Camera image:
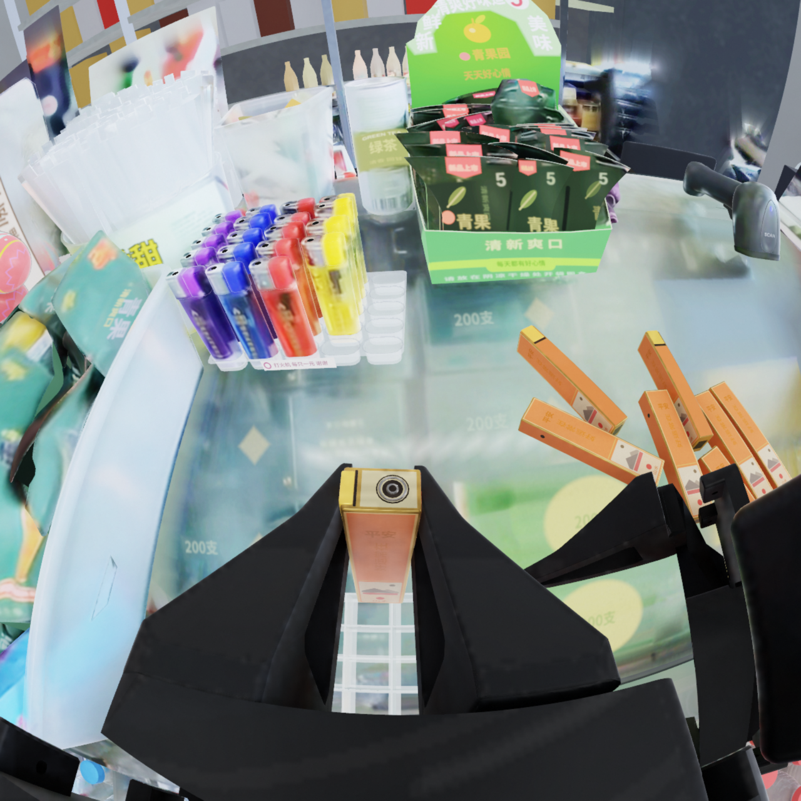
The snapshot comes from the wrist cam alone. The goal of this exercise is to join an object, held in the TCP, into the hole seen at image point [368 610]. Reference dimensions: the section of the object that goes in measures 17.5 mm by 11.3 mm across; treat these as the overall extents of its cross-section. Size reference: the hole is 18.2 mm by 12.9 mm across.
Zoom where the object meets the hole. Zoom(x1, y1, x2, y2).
zoom(270, 500, 430, 660)
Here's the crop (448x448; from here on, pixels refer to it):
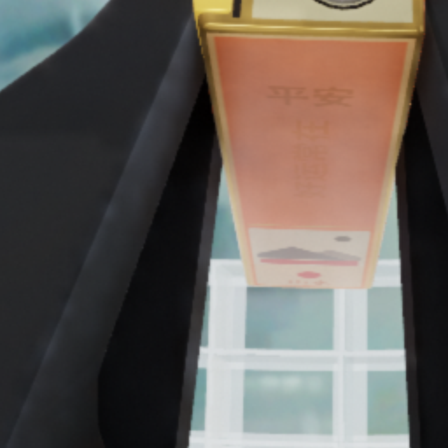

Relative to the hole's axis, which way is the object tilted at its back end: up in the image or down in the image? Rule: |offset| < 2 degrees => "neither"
Up

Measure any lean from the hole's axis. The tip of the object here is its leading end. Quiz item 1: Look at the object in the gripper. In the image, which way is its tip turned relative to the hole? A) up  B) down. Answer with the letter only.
B

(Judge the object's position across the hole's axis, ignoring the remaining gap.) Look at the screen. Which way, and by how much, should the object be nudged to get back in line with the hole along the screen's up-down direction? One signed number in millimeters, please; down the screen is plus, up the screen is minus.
+6.8 mm

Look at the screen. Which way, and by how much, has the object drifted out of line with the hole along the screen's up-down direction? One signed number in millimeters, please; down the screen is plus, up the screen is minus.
-6.8 mm

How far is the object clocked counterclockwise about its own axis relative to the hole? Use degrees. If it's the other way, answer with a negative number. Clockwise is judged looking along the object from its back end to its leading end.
-1

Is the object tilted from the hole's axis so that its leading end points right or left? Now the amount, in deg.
Left, 7 degrees

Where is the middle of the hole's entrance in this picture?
[276, 308]

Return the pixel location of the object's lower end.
[310, 251]

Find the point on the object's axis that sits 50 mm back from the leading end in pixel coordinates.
[311, 119]

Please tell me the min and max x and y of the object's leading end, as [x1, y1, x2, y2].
[245, 212, 372, 290]

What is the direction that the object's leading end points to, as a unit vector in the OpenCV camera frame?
[-0.04, 0.67, 0.74]

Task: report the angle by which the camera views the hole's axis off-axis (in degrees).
11 degrees

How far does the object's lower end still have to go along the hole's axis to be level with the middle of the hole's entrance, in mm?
Hard to tell from nearly end-on: about 0 to 14 mm. A look from the side would settle it.

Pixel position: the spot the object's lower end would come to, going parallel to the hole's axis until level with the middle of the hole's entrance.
[319, 264]

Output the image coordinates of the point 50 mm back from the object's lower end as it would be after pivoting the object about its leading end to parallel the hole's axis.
[247, 163]
